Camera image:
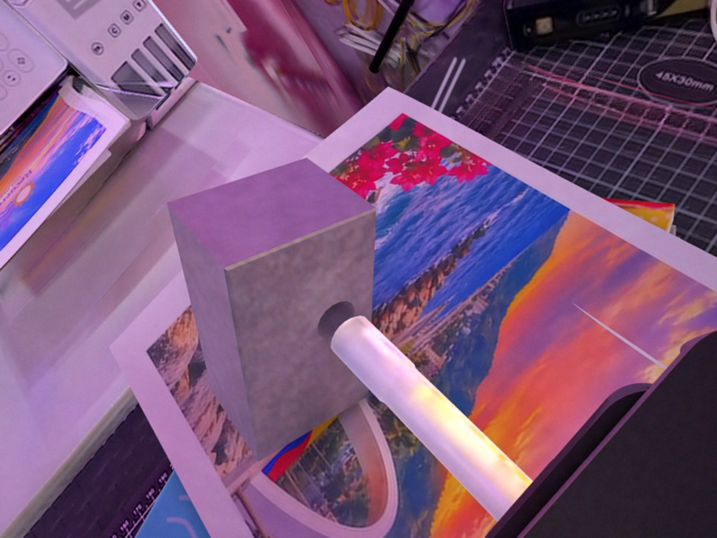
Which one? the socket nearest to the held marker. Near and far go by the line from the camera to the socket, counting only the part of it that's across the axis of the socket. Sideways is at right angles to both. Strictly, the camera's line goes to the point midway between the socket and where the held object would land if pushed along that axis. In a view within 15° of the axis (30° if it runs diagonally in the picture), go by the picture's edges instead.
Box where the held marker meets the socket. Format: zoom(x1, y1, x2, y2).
zoom(170, 250, 420, 500)
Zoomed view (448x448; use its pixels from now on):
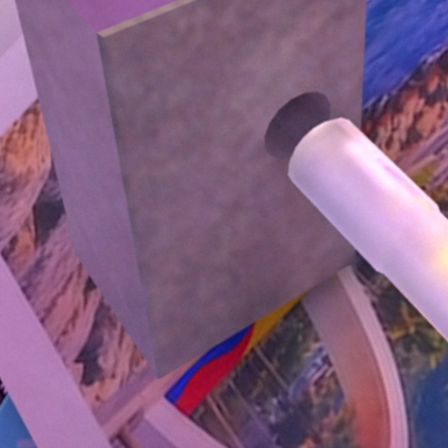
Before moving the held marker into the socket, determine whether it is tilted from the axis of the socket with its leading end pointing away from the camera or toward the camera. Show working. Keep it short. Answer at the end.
If it were straight, the held marker would be seen about 55° from end-on
It's seen about 62° from end-on
Its back end leans 62 - 55 = 7° away from the camera, so its leading end points toward the camera
Answer: Toward
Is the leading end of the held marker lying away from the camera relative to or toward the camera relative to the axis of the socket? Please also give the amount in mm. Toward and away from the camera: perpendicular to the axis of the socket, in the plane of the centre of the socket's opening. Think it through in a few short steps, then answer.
Leading end at (316, 146), socket at (298, 125)
Gap along the axis ≈ 12.2 mm
Pushed straight in, it lands at (275, 105)
Its miss has a component of 30.2 px toward the camera
Scale that way ≈ 3.37 px/mm
Offset = 30.2 / 3.37 = 9.0 mm
Answer: Toward, 9.0 mm
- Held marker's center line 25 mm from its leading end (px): (418, 248)
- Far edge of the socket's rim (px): (314, 142)
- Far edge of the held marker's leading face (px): (329, 159)
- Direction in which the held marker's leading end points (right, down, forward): [-0.64, -0.57, 0.52]
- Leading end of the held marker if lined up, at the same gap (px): (338, 165)
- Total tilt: 7 deg
